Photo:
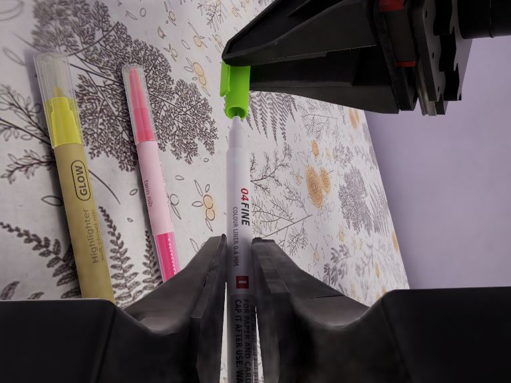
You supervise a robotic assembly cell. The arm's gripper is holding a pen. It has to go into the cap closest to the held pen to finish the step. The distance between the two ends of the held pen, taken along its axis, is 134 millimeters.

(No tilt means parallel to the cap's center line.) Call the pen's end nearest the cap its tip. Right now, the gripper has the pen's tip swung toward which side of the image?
Left

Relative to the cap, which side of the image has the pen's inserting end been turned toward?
Left

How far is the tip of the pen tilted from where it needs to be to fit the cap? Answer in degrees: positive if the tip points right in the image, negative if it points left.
-4°

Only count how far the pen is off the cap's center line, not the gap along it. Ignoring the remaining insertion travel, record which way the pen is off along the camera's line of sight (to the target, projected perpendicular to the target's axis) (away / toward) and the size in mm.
Toward, 4.3 mm
